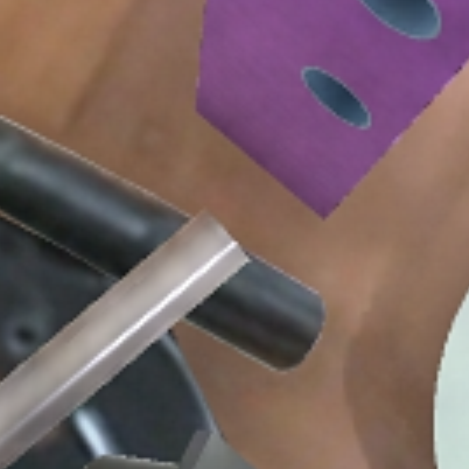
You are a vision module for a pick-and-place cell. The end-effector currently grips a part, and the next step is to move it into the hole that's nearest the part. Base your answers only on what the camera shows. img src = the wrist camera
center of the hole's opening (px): [335, 97]
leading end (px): [227, 233]
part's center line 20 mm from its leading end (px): [123, 322]
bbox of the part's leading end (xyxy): [205, 207, 249, 259]
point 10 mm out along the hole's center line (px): [291, 147]
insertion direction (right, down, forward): [0.67, -0.72, 0.17]
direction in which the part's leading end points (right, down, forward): [0.76, -0.65, 0.01]
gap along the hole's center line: 25 mm
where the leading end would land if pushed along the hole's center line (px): [335, 112]
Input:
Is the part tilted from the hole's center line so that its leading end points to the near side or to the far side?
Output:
near side
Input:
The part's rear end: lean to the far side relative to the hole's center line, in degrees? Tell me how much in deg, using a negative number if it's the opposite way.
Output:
8.4
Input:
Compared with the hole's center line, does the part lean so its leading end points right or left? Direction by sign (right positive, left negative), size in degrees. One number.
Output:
7.9
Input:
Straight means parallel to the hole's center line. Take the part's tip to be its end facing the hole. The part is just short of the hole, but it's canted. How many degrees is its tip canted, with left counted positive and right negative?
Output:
-7.9°
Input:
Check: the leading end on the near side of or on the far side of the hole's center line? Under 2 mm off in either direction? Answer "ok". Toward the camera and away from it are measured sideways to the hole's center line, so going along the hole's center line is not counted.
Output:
far side
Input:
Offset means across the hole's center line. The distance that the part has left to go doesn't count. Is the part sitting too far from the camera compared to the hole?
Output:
Yes
